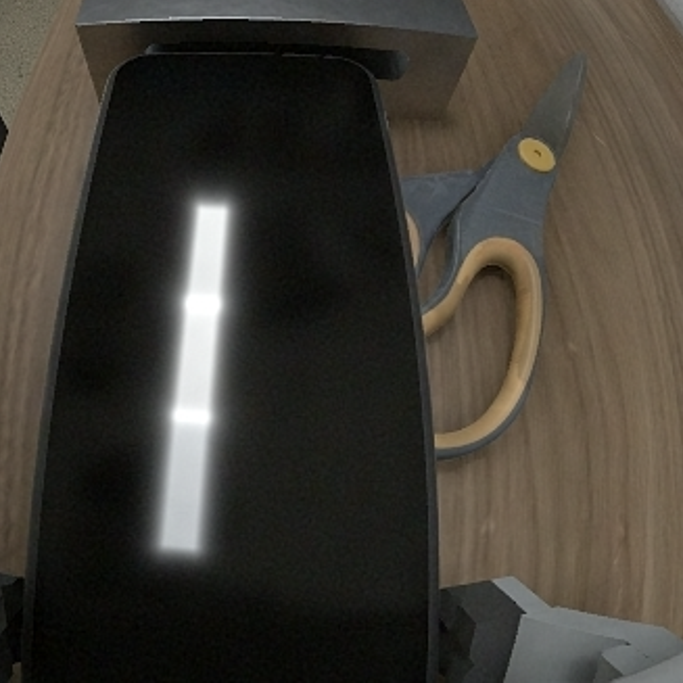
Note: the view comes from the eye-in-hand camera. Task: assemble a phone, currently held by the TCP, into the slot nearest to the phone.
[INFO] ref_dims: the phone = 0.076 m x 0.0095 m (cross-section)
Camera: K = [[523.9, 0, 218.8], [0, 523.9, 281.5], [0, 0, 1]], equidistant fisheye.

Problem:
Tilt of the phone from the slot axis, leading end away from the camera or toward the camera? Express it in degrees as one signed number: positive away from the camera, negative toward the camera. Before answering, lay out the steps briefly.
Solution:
Leading end at [243, 60]
50 mm back along its center line: [241, 197]
If it were straight, that would be at [242, 204]
The difference has a component of 7.3 px toward the camera
At about 2.27 px/mm, that's 7.3 / 2.27 = 3.2 mm
Its tail end leans asin(3.2 / 50) = 4° that way, so its leading end points away from the camera
Answer: 4
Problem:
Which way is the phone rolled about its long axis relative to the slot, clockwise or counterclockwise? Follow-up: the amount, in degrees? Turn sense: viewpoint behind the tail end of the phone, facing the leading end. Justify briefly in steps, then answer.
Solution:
Across its leading end, its midline runs from [135, 61] to [350, 65]
Matched to the slot, that would run from [135, 62] to [351, 64]
So it's rolled about 0°
Answer: 0 degrees
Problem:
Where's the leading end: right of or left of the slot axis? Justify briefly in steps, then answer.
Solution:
Leading end at [243, 60], slot at [278, 59]
Gap along the axis ≈ 3.4 mm
Pushed straight in, it lands at [243, 52]
Its miss has a component of 35.3 px left
Scale that way ≈ 3.38 px/mm
Offset = 35.3 / 3.38 = 10.4 mm
Answer: left
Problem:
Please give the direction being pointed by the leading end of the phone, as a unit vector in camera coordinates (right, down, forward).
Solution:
[0.03, -0.89, 0.45]
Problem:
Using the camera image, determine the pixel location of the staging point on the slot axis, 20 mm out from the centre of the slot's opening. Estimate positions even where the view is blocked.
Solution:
[281, 107]
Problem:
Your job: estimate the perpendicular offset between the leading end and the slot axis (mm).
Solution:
10.8
